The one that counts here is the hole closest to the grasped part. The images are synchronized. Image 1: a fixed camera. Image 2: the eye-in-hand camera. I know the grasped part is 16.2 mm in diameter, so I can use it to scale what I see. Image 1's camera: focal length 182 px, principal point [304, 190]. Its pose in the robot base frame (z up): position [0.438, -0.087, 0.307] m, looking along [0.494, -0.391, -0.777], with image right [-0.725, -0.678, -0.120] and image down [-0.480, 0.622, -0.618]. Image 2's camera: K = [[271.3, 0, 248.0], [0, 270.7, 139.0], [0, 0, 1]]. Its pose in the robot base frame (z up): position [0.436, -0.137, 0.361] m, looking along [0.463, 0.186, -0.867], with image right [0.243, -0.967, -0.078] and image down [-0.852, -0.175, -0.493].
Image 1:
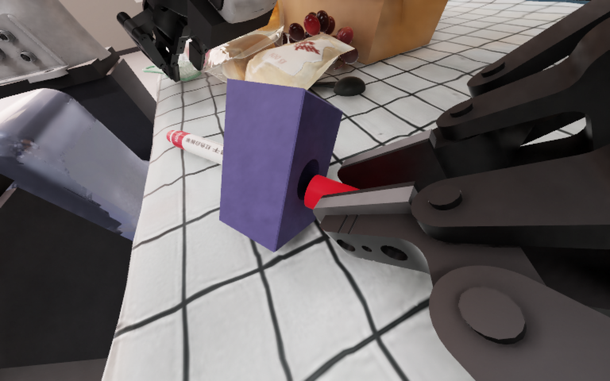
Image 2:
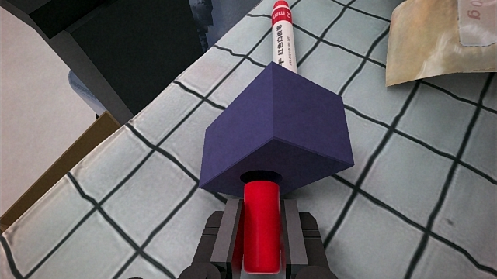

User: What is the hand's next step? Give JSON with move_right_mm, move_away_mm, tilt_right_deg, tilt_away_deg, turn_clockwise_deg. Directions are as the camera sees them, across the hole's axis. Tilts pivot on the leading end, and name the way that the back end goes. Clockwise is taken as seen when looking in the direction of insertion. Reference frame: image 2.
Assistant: {"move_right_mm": -0.2, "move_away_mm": -7.1, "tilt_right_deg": 0, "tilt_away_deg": 0, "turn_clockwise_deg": 0}
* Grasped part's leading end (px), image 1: [312, 190]
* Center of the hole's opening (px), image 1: [308, 180]
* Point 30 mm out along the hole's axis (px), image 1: [376, 204]
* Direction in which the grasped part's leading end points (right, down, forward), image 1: [-0.86, -0.33, 0.39]
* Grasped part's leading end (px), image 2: [261, 186]
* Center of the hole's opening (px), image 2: [261, 178]
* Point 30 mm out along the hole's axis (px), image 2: [261, 249]
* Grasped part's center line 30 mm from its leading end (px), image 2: [261, 255]
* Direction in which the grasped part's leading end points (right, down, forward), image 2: [0.02, -0.87, 0.49]
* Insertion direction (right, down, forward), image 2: [0.03, -0.87, 0.49]
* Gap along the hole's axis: 1.3 mm
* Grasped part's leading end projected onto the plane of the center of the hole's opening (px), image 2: [261, 184]
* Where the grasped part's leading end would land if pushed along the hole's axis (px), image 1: [310, 190]
